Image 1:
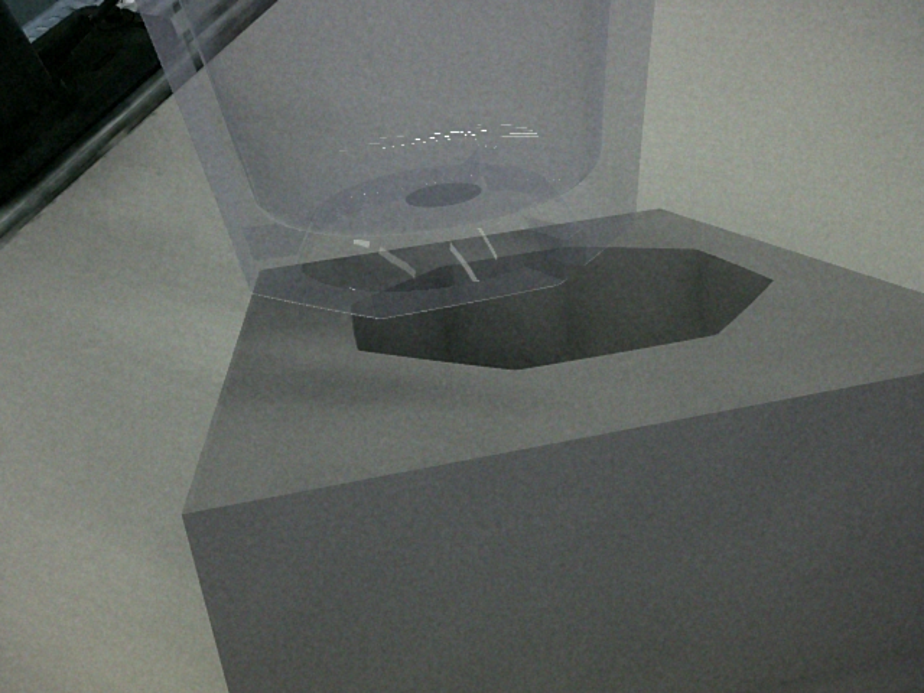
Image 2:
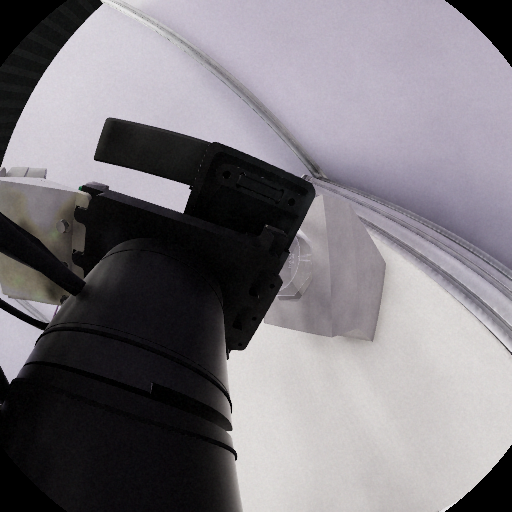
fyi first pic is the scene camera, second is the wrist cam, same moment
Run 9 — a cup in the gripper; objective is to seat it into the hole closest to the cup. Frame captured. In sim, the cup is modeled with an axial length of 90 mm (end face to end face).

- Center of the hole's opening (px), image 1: (548, 293)
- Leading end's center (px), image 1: (435, 233)
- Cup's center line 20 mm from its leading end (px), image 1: (418, 114)
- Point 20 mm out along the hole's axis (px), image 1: (538, 182)
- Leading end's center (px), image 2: (287, 261)
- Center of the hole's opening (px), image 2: (286, 266)
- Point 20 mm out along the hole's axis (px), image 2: (270, 266)
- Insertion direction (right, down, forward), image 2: [0.86, 0.03, 0.51]
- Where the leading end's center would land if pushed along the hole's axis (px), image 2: (299, 262)
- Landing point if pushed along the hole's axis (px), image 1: (446, 313)
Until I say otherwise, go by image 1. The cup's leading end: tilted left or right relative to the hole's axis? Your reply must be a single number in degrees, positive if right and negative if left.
0
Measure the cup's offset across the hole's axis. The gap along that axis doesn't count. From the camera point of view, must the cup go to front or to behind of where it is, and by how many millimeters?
To behind, 5.8 mm
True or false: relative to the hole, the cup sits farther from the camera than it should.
False
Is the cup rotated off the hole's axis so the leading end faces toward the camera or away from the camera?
Away
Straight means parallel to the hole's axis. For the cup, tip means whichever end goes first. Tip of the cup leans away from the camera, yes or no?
Yes
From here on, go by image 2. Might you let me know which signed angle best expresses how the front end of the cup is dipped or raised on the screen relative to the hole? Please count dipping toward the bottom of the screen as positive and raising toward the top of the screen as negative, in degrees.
+9°
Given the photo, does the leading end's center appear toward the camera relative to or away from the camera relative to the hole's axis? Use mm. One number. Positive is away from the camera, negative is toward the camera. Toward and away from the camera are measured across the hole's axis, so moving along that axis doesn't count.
-18.8
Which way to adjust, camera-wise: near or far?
Far.
